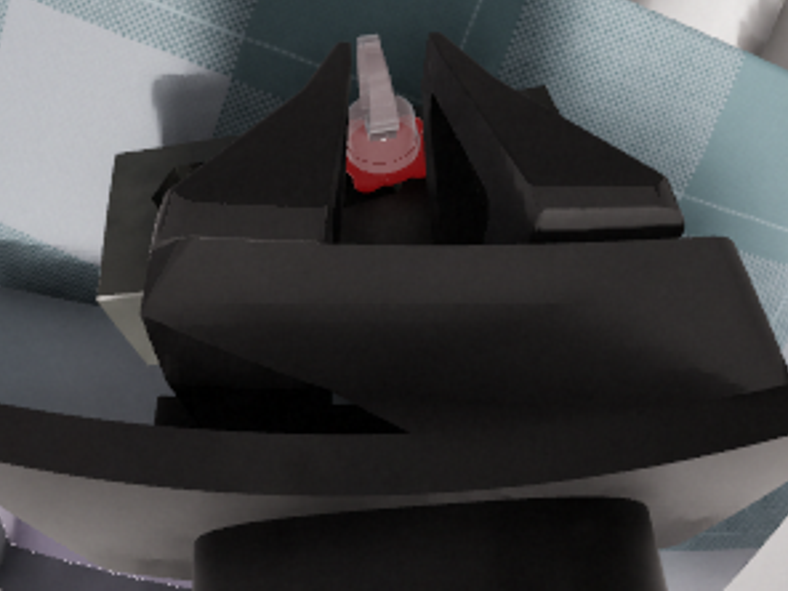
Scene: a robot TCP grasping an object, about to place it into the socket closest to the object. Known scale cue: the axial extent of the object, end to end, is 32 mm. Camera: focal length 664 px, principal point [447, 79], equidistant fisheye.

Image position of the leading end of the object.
[384, 155]

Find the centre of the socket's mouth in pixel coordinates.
[351, 167]

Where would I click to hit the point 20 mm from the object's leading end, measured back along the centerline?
[377, 90]

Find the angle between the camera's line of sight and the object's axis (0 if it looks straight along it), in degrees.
42.8

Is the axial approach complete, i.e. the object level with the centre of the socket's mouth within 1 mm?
yes

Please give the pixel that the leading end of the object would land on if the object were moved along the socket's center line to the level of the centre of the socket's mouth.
[385, 157]

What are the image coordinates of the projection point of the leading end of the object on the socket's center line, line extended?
[351, 165]

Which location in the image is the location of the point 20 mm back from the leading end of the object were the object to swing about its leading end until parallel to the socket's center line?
[378, 90]

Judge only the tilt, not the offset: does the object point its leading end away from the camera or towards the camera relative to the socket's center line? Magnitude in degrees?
0.3 degrees towards

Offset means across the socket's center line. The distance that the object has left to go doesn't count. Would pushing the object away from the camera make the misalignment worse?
Yes

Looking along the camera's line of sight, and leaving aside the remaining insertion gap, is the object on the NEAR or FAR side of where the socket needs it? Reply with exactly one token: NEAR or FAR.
FAR
